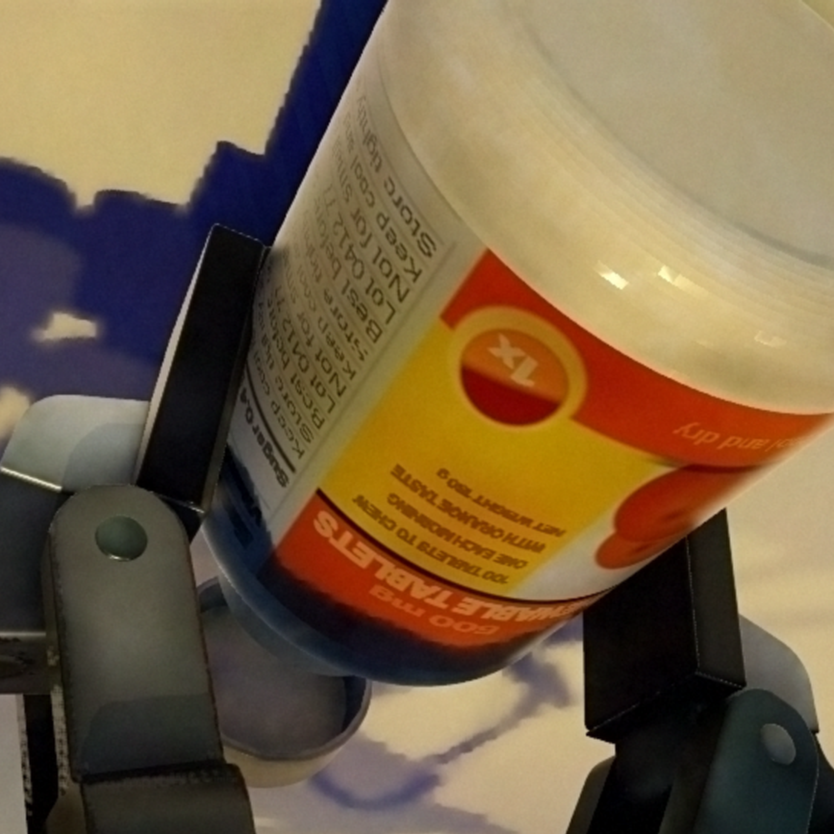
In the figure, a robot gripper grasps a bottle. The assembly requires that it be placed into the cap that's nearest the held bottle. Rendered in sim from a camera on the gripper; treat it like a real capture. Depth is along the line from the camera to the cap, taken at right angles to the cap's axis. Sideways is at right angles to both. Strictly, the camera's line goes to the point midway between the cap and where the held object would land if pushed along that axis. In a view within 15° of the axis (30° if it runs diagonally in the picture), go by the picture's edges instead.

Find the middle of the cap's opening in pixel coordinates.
x=273, y=658
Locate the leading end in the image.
x=324, y=570
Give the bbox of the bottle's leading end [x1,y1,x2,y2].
[216, 475, 424, 676]
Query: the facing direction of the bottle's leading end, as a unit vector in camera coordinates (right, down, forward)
[-0.39, 0.51, 0.76]
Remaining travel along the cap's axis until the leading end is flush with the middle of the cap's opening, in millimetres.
33.6 mm
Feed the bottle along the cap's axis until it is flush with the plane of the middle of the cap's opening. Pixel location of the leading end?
x=259, y=675
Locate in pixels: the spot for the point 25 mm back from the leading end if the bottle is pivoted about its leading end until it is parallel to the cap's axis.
x=386, y=468
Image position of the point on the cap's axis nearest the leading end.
x=338, y=553
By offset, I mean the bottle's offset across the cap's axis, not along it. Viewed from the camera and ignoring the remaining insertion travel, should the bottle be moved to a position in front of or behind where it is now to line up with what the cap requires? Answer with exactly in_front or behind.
behind
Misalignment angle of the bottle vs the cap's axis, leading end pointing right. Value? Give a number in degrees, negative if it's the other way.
-5
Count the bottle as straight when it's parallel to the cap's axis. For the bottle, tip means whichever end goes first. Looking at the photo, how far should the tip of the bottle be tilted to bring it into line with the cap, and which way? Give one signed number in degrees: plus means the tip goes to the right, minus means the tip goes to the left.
5°
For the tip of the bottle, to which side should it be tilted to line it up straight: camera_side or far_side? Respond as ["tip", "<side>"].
["tip", "camera_side"]
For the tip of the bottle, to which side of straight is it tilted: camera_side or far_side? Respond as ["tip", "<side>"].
["tip", "far_side"]
